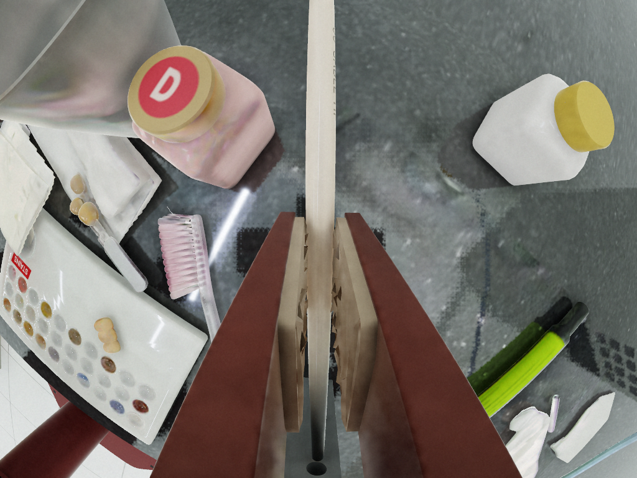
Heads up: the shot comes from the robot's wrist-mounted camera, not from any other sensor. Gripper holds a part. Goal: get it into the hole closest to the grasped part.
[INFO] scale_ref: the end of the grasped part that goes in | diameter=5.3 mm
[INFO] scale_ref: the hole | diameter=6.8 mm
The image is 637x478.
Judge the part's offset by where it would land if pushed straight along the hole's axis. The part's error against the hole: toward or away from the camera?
Away
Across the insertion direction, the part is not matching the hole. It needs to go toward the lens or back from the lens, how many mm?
Toward the lens, 5 mm.
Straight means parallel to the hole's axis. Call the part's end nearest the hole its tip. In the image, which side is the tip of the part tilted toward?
Right
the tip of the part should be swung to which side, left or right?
left
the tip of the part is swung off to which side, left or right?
right
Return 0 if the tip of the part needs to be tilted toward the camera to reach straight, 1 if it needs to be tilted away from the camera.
0
